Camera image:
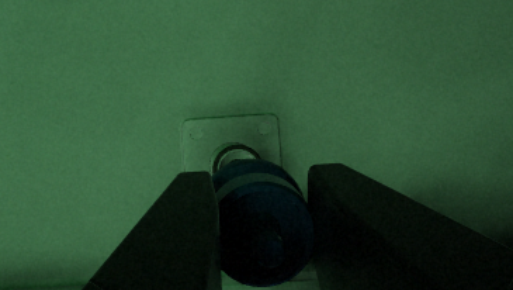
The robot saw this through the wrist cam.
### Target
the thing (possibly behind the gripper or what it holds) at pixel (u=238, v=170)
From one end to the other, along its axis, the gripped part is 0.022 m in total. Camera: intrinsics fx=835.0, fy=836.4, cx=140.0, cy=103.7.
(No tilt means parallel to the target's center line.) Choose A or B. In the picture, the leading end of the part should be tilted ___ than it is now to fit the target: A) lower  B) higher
A
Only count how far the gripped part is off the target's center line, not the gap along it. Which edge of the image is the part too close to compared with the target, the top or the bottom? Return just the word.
bottom
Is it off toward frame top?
No
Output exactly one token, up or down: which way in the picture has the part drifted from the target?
down
